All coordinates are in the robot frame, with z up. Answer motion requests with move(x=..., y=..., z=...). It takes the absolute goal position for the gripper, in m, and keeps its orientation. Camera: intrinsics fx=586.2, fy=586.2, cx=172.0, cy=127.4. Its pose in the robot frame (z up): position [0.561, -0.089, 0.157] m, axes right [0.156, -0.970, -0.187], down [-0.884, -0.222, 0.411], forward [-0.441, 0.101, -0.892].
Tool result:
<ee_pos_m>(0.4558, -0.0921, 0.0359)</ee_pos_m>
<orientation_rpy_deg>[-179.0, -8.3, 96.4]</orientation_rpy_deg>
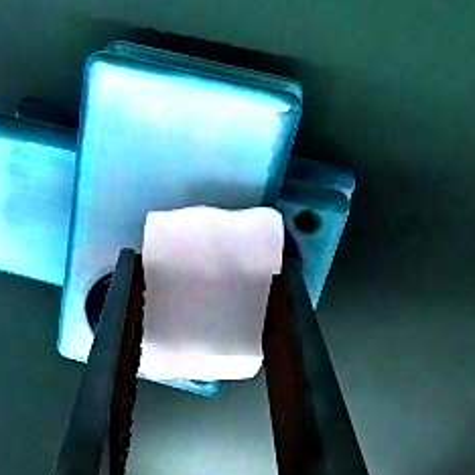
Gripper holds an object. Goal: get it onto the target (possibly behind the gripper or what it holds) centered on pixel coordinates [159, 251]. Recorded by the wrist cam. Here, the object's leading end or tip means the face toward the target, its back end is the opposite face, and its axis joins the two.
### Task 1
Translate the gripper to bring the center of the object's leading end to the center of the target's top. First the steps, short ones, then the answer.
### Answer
Now at (0.4558, -0.0921, 0.0359)
Move by (0.0012, 0.0157, -0.0110)
x: 0.4558 + 0.0012 = 0.4570
y: -0.0921 + 0.0157 = -0.0764
z: 0.0359 - 0.0110 = 0.0249
Answer: move(x=0.4570, y=-0.0764, z=0.0249)
